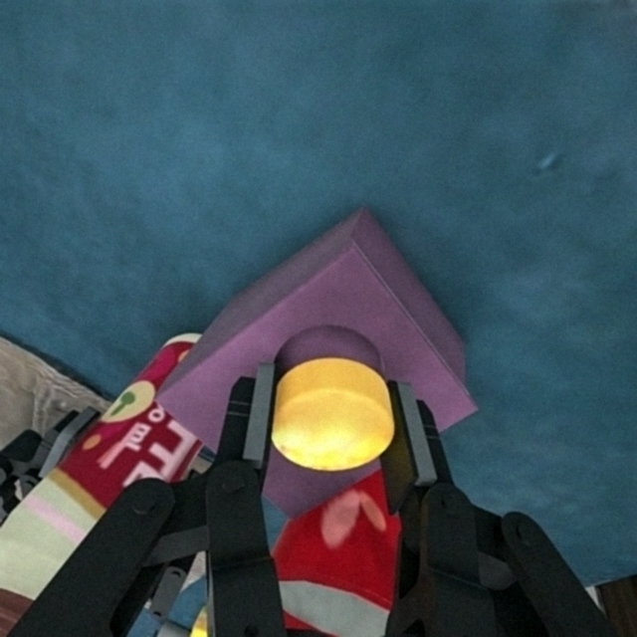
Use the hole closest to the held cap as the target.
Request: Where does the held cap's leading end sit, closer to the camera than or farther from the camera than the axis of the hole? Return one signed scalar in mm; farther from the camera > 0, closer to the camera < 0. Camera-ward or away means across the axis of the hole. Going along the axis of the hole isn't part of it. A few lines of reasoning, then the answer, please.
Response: Leading end at (332, 395), hole at (328, 376)
Gap along the axis ≈ 19.5 mm
Pushed straight in, it lands at (329, 367)
Its miss has a component of 8.9 px closer to the camera
Scale that way ≈ 2.24 px/mm
Offset = 8.9 / 2.24 = 4.0 mm
Final answer: -4.0

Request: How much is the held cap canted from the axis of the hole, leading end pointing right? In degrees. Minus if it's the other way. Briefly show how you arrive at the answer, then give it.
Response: Leading end at (332, 395)
10 mm back along its center line: (333, 419)
If it were straight, that would be at (333, 413)
The difference has a component of 1.0 px left
At about 3.14 px/mm, that's 1.0 / 3.14 = 0.3 mm
Its rear end leans asin(0.3 / 10) = 2° that way, so its leading end points right
Final answer: 2

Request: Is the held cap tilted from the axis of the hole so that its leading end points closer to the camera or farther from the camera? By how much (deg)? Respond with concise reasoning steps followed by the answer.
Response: If it were straight, the held cap would be seen about 34° from end-on
It's seen about 48° from end-on
Its rear end leans 48 - 34 = 14° farther from the camera, so its leading end points closer to the camera
Final answer: 14° closer

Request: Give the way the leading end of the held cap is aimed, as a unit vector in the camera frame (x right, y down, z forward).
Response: [-0.01, -0.60, 0.80]
